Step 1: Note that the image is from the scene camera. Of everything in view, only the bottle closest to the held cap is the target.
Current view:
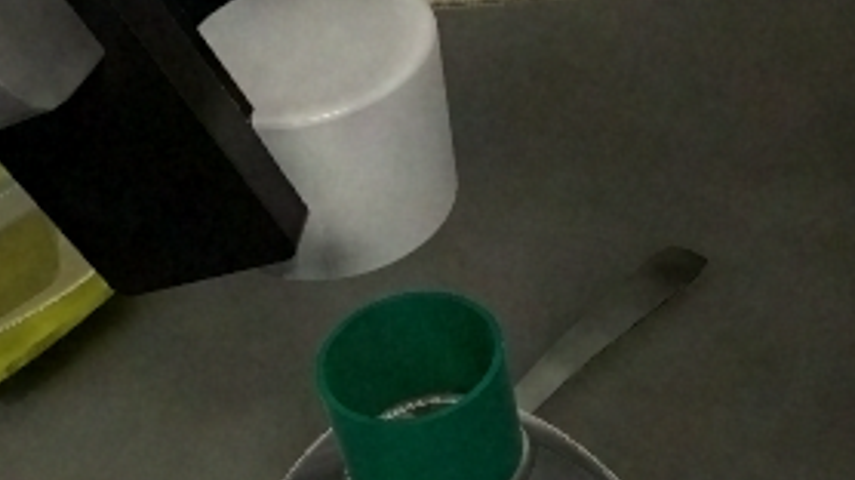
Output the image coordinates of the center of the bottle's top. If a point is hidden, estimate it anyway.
(407, 355)
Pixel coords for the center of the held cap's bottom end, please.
(334, 198)
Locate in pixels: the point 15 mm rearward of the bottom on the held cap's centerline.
(308, 69)
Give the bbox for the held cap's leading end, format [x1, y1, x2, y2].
[217, 123, 457, 282]
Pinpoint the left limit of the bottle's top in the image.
(315, 381)
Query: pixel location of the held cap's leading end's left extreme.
(217, 228)
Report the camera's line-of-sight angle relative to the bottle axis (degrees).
47 degrees
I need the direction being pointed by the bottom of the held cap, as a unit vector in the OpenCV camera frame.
[0.25, 0.66, 0.71]
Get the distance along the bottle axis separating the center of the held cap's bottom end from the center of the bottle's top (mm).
22.0 mm
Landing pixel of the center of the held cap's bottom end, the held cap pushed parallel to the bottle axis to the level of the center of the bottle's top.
(380, 358)
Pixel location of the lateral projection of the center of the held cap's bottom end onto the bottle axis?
(364, 195)
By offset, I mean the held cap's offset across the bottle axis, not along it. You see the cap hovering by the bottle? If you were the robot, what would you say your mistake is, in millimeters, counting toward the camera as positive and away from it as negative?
-0.8 mm
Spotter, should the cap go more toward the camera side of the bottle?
Yes
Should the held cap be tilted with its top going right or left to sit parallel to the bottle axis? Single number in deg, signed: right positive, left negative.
-4
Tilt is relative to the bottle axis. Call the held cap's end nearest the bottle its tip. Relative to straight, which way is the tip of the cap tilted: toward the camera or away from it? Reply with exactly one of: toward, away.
away
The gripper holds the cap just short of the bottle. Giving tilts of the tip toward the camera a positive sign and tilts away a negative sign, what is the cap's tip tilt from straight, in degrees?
-2°
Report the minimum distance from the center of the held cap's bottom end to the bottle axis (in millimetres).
2.9 mm
